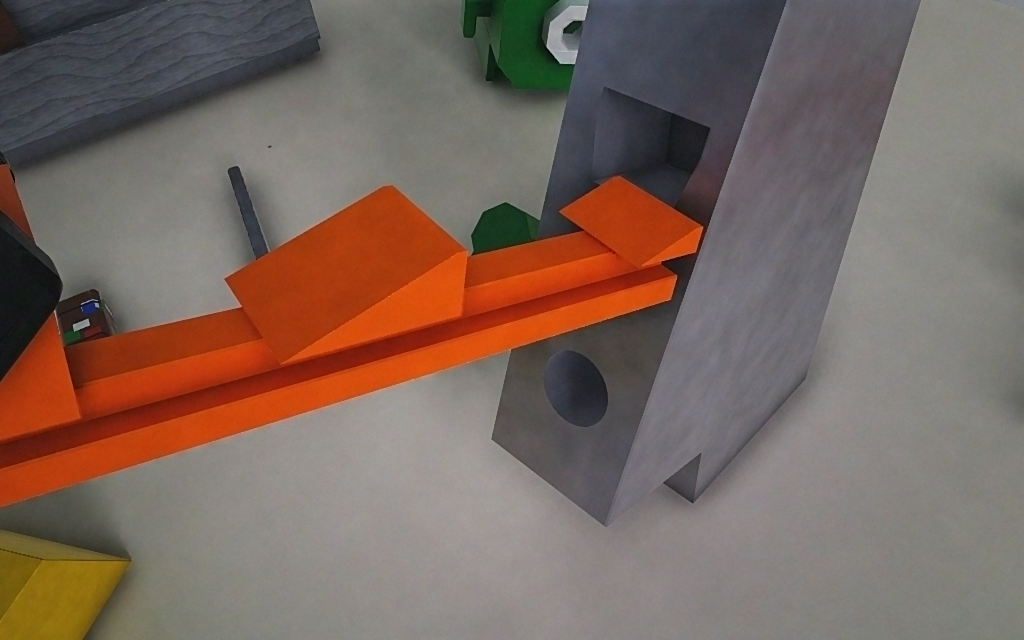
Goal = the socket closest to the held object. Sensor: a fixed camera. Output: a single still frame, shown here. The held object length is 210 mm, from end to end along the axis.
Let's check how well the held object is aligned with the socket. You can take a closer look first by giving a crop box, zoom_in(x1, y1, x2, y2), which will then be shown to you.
zoom_in(370, 0, 940, 570)
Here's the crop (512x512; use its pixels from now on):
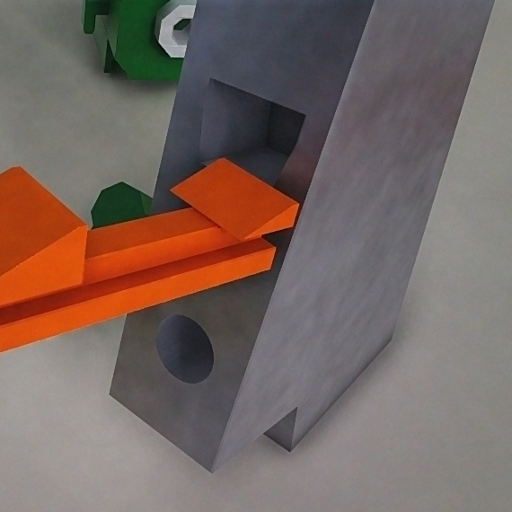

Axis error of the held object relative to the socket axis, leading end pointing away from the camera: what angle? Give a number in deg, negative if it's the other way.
-13

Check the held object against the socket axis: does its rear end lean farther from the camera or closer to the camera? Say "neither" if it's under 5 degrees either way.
farther
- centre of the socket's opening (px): (243, 138)
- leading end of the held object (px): (251, 215)
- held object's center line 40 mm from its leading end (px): (69, 260)
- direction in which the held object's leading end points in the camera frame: [0.82, -0.23, 0.53]
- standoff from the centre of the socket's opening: 4.2 mm
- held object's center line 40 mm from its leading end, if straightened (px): (105, 268)
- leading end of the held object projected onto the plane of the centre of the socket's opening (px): (262, 211)
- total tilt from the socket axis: 13 degrees
